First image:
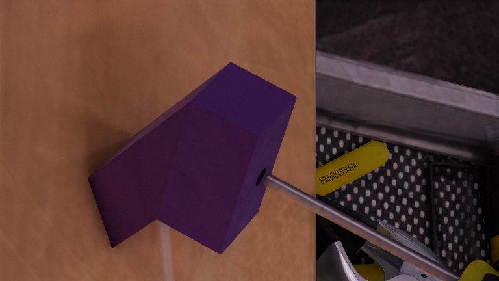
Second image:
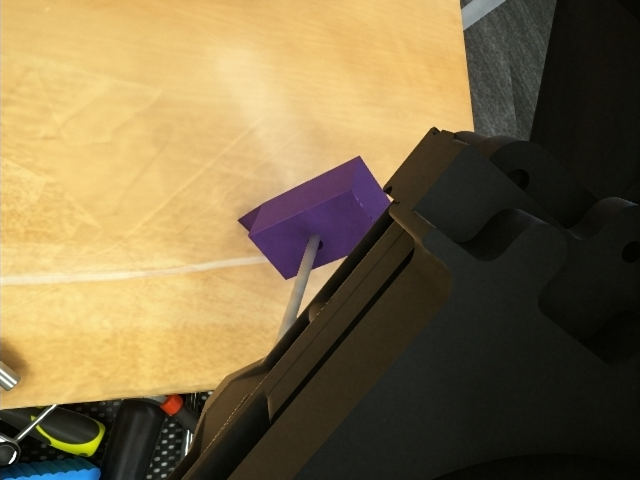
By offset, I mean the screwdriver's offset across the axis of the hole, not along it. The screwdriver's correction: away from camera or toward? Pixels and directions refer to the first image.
Away from the camera.
